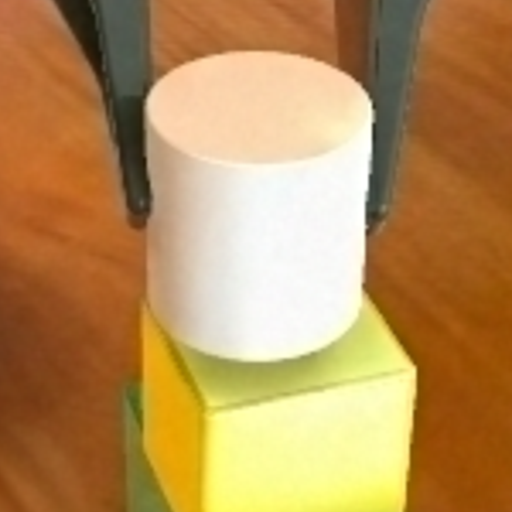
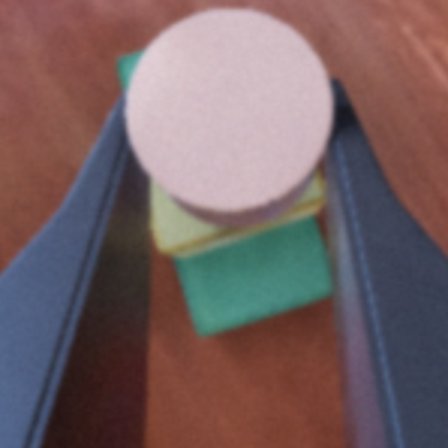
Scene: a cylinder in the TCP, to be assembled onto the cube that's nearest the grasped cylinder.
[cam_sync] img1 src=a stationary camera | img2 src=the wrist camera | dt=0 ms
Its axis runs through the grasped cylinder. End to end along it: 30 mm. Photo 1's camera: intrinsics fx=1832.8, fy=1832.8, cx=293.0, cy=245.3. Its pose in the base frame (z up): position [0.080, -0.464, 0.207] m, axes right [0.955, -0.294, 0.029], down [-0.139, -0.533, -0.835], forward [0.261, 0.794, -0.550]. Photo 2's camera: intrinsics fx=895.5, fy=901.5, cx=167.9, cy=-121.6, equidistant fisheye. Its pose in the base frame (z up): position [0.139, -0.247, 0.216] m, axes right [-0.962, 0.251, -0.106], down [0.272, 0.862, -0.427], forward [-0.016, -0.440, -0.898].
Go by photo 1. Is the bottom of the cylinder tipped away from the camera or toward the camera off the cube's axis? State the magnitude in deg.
away, 1°
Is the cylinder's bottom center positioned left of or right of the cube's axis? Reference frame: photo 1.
left
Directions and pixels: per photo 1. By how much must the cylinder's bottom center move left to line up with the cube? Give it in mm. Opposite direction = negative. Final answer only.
-3.2
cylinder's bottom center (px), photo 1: (254, 297)
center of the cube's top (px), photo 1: (277, 329)
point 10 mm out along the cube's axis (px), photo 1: (279, 269)
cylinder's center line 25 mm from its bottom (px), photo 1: (258, 137)
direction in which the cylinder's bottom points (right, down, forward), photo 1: [-0.03, 0.82, 0.57]
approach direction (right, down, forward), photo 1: [-0.03, 0.83, 0.55]
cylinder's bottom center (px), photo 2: (236, 144)
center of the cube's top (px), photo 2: (219, 152)
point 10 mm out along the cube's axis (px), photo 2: (215, 143)
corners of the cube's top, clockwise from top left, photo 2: (110, 103), (274, 46), (331, 200), (160, 259)
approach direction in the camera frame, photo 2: [0.11, 0.43, 0.90]
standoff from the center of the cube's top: 5.8 mm
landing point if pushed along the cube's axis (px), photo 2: (237, 148)
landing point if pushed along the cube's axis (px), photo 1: (254, 332)
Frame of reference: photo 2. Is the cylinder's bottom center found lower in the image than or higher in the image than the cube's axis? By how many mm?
higher, 0.5 mm
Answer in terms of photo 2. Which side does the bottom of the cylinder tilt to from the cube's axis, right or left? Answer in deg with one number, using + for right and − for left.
0
